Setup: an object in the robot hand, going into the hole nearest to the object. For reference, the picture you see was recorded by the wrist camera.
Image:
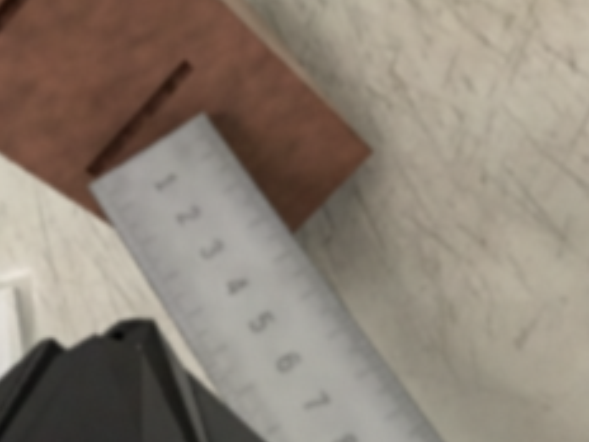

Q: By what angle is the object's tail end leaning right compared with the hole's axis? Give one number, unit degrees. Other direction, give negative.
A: -1
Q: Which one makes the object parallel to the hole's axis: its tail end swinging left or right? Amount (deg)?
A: right, 1°
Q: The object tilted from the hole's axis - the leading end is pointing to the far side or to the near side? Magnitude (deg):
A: far side, 5°
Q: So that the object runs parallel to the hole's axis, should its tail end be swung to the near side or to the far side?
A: far side
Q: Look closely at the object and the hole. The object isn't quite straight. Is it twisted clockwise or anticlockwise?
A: clockwise
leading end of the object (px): [146, 150]
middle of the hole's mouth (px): [139, 119]
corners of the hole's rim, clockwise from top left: [184, 59], [195, 68], [95, 178], [84, 170]
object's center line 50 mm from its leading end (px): [263, 323]
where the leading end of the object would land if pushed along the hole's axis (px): [130, 128]
